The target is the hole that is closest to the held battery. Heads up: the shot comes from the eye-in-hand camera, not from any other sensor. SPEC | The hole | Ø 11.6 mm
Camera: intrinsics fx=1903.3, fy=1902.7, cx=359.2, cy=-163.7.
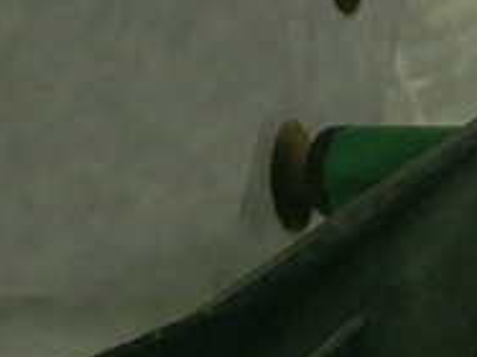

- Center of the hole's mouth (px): (293, 178)
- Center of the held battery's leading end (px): (330, 172)

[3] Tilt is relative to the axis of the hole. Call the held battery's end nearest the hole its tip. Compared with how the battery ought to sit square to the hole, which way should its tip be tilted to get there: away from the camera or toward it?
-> Toward it

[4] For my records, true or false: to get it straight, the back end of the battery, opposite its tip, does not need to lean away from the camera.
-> False

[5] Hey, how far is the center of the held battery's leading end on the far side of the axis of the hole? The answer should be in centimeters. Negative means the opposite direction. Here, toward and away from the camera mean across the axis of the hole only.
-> -0.04
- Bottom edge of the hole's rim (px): (295, 233)
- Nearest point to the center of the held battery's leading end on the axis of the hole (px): (332, 176)

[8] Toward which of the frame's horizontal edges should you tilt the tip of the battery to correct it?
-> Toward the bottom edge

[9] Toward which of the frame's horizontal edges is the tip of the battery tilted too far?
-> Toward the top edge
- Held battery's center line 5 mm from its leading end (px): (366, 173)
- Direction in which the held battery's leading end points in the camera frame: [-0.77, 0.09, 0.63]
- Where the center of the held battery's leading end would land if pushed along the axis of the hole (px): (292, 174)
